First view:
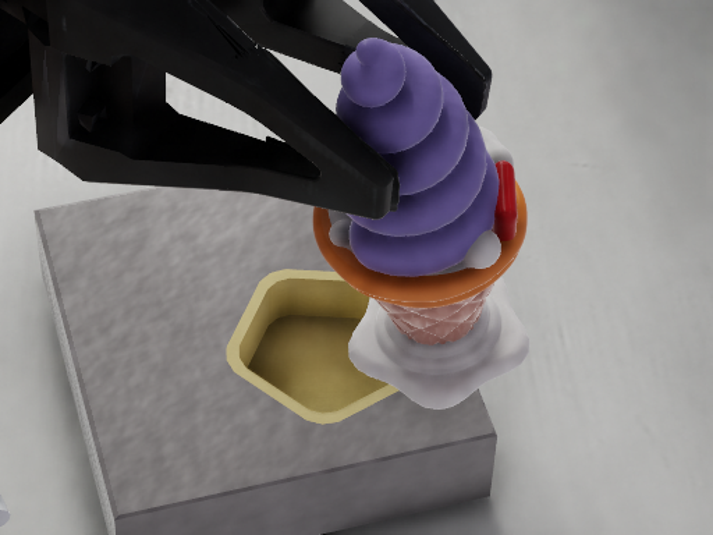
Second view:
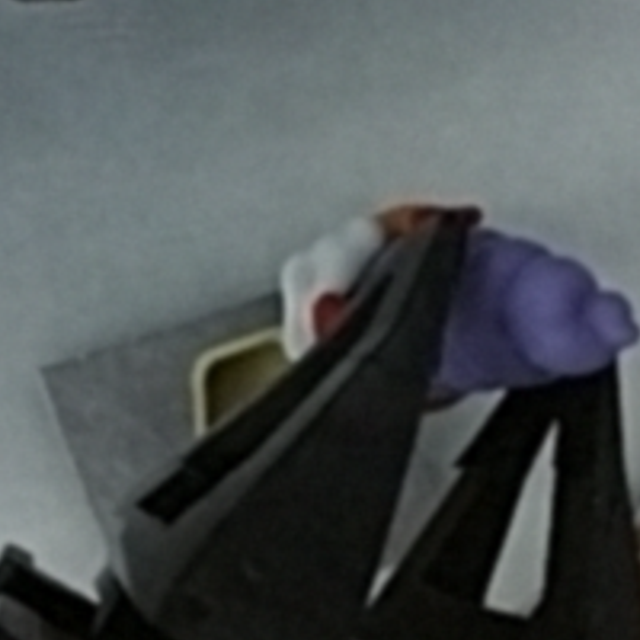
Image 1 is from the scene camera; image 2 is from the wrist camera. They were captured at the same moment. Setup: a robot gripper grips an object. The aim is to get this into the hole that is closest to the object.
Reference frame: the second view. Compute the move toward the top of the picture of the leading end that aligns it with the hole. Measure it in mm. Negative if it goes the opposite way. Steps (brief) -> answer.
Leading end at [349, 306], hole at [270, 407]
Gap along the axis ≈ 27.1 mm
Pushed straight in, it lands at [323, 317]
Its miss has a component of 93.0 px toward the top of the picture
Scale that way ≈ 3.23 px/mm
Offset = 93.0 / 3.23 = 28.8 mm
=> -28.8
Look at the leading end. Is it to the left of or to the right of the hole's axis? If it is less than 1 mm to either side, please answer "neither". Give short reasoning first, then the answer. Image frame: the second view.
Leading end at [349, 306], hole at [270, 407]
Gap along the axis ≈ 27.1 mm
Pushed straight in, it lands at [323, 317]
Its miss has a component of 51.8 px to the right
Scale that way ≈ 3.21 px/mm
Offset = 51.8 / 3.21 = 16.1 mm
=> Right
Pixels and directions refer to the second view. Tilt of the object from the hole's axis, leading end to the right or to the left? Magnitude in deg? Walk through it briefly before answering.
Leading end at [349, 306]
50 mm back along its center line: [422, 307]
If it were straight, that would be at [420, 276]
The difference has a component of 2.5 px to the right
At about 4.33 px/mm, that's 2.5 / 4.33 = 0.6 mm
Its tail end leans asin(0.6 / 50) = 1° that way, so its leading end points to the left
=> 1° left
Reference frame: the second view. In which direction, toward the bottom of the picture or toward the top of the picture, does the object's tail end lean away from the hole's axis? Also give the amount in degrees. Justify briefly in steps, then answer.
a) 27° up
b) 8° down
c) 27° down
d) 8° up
Leading end at [349, 306]
50 mm back along its center line: [422, 307]
If it were straight, that would be at [420, 276]
The difference has a component of 30.4 px toward the bottom of the picture
At about 4.58 px/mm, that's 30.4 / 4.58 = 6.6 mm
Its tail end leans asin(6.6 / 50) = 8° that way, so its leading end points toward the top of the picture
=> b
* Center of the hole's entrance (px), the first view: [325, 340]
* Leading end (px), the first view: [439, 336]
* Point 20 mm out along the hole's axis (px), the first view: [327, 289]
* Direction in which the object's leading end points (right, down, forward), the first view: [0.11, 0.65, 0.76]
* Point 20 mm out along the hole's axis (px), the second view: [284, 408]
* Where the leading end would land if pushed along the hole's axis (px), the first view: [433, 405]
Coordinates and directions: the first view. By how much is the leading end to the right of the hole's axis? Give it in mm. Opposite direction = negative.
27.4
